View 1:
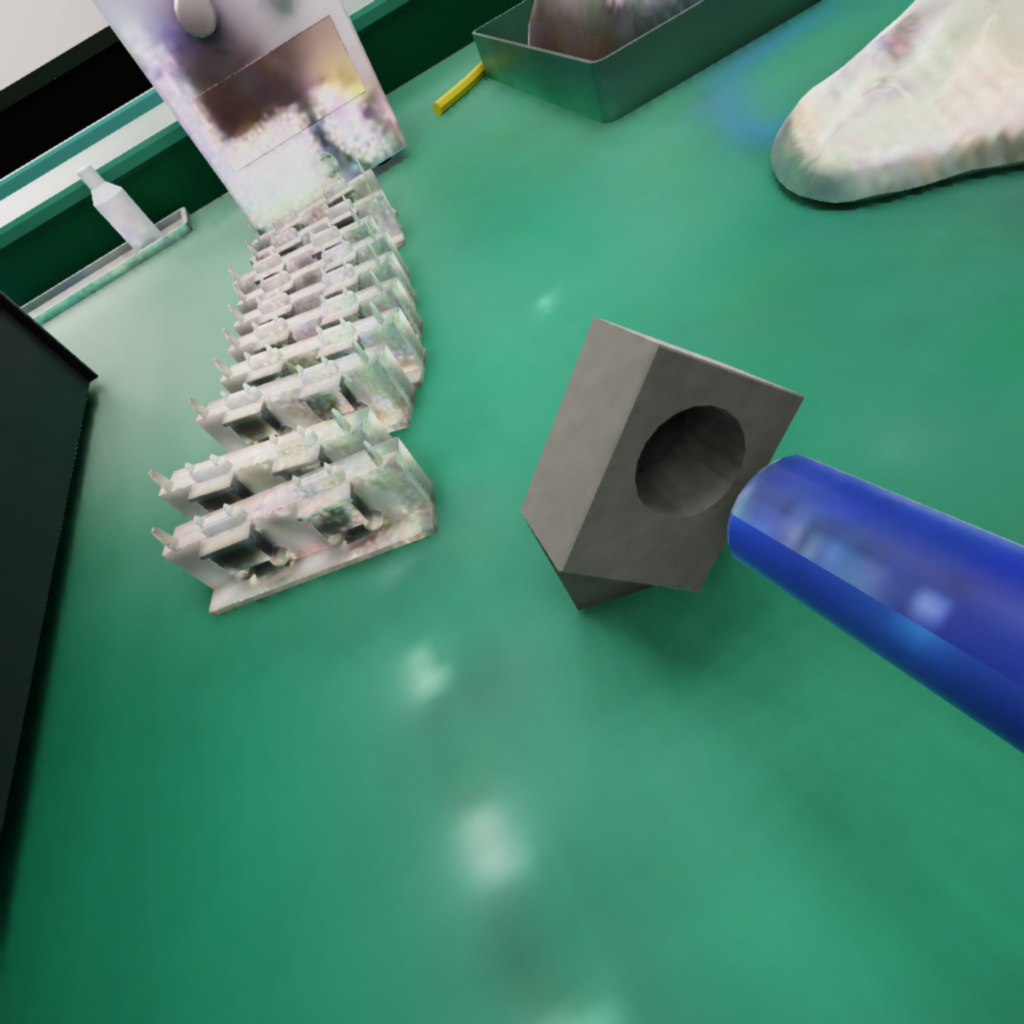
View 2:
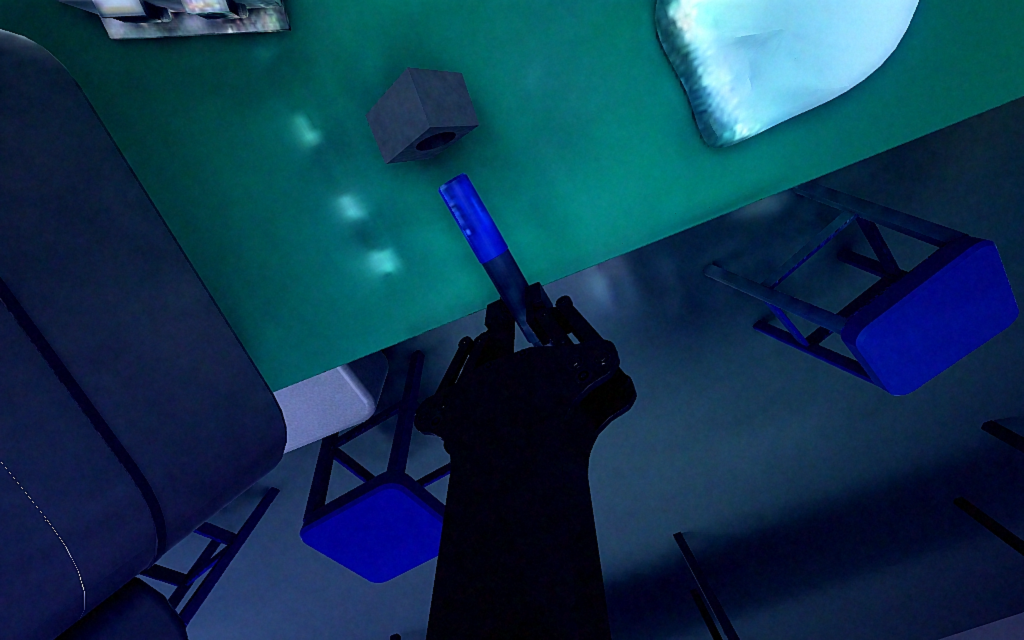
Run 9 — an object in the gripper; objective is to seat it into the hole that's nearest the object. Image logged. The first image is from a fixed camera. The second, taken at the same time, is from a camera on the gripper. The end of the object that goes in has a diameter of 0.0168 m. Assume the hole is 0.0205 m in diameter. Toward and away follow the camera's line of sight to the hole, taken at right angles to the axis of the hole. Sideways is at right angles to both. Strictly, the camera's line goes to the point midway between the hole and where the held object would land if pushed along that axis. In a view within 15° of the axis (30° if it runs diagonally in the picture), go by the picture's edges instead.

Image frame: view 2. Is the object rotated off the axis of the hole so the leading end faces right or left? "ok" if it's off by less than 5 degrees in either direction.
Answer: Left
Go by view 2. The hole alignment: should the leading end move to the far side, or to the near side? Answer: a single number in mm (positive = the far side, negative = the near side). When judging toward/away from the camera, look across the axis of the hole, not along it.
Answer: 2.0
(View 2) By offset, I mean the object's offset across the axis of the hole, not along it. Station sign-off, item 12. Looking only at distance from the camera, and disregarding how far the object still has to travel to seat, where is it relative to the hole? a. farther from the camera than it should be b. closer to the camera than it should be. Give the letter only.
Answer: b
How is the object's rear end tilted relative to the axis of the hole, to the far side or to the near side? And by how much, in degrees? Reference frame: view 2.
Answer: Far side, 6 degrees
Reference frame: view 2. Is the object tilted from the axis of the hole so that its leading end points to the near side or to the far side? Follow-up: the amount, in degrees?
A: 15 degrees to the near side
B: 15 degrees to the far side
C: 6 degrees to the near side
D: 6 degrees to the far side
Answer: C
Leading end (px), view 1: (766, 507)
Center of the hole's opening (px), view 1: (691, 464)
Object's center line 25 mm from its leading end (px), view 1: (961, 612)
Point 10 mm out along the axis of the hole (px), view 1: (726, 490)
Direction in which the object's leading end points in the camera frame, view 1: [-0.47, -0.44, 0.76]
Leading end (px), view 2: (451, 180)
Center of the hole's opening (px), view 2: (435, 141)
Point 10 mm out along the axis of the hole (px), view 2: (443, 162)
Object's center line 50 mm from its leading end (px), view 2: (501, 267)
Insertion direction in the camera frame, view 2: [-0.34, -0.91, -0.23]
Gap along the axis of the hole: 19.4 mm
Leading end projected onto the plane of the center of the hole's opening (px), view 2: (436, 140)
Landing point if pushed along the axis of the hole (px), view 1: (690, 454)
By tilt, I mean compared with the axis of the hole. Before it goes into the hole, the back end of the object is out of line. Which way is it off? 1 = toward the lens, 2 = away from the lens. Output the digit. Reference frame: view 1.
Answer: 2
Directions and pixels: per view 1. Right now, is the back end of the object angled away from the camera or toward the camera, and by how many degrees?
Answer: Away from the camera, 10 degrees
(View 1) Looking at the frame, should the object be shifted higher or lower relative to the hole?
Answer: Lower
